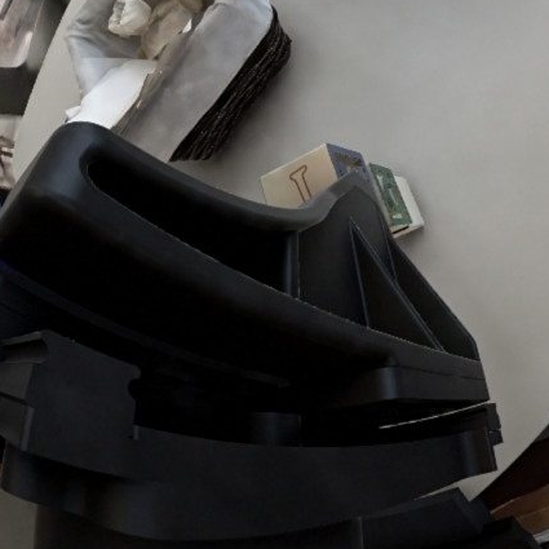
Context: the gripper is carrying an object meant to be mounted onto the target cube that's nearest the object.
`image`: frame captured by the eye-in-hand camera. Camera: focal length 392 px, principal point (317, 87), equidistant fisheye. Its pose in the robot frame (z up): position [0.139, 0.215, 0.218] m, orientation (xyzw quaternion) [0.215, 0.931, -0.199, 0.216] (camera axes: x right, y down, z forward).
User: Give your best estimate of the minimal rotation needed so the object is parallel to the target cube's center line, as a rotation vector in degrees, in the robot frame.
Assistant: [0, -2, 0]
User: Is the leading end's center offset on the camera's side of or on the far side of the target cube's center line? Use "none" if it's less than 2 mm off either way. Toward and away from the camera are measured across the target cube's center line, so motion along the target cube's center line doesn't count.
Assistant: none
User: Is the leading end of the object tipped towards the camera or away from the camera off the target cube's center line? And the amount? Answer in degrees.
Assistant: towards, 2 degrees
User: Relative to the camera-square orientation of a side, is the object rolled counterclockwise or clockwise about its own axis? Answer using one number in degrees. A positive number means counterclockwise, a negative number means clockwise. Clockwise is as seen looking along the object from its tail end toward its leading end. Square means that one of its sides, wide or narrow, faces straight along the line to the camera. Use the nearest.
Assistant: 24
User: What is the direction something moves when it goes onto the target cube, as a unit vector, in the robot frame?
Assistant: [0.00, 0.00, -1.00]
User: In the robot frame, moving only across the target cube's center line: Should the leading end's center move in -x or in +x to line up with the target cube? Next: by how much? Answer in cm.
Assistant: +x, 0.17 cm
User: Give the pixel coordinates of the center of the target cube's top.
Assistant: (350, 207)
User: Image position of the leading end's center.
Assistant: (342, 201)
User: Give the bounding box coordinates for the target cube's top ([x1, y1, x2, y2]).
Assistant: [311, 161, 394, 250]
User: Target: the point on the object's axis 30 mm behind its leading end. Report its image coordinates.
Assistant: (301, 199)
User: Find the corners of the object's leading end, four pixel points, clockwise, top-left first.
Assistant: (301, 182), (361, 153), (387, 221), (322, 247)
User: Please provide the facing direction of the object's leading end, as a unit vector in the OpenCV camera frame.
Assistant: [0.52, 0.26, 0.81]
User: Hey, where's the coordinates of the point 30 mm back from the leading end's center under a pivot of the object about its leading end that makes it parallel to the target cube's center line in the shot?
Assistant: (303, 198)
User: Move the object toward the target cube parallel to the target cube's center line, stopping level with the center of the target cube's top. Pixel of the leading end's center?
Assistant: (352, 202)
